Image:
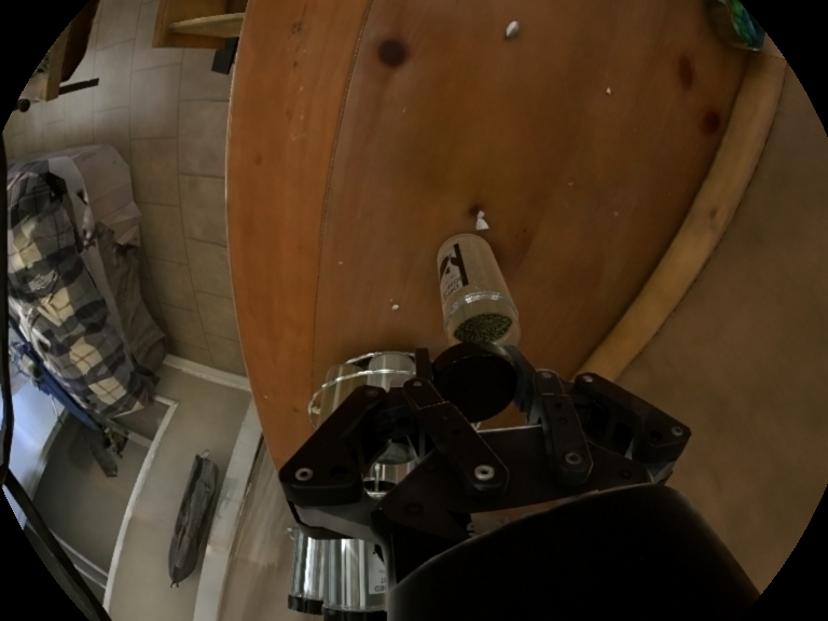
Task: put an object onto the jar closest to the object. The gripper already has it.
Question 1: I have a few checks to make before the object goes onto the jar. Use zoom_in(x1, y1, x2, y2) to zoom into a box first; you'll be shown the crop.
zoom_in(360, 250, 570, 460)
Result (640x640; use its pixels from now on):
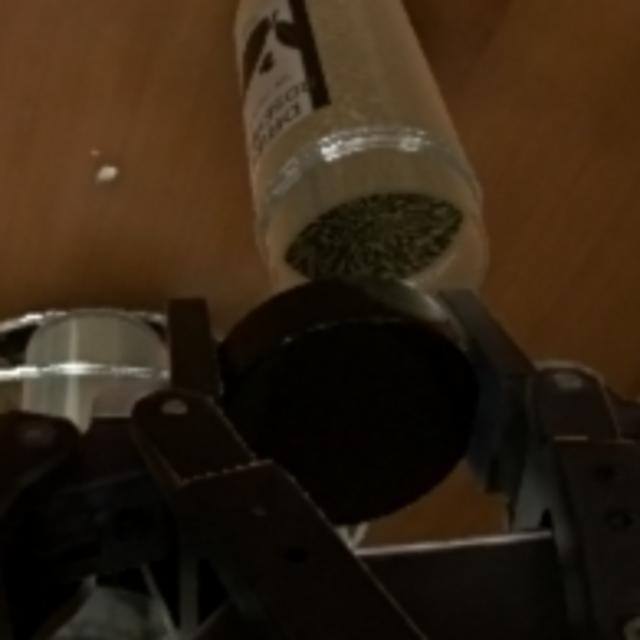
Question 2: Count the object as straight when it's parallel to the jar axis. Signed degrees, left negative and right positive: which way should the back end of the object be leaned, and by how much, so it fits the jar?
-6°
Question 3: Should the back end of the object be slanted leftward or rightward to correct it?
It should be slanted leftward.
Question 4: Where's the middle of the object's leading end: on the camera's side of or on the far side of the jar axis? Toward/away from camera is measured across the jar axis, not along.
Far side
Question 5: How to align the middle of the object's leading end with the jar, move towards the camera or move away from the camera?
Towards
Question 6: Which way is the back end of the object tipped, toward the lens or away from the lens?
Toward the lens
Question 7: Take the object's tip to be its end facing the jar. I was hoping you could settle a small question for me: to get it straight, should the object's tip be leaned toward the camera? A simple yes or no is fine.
Yes
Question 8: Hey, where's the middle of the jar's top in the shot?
[382, 272]
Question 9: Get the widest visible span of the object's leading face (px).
263
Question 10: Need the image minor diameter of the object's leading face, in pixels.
199
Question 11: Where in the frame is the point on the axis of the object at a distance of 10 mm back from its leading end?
[347, 424]
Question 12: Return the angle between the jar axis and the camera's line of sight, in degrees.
46
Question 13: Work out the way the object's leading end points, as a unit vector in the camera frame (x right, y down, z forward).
[-0.05, -0.44, 0.90]
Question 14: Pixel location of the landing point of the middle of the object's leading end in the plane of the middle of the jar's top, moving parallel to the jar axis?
[322, 309]
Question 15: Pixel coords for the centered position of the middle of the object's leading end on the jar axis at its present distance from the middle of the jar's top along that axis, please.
[400, 349]
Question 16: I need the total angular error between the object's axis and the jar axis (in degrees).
14
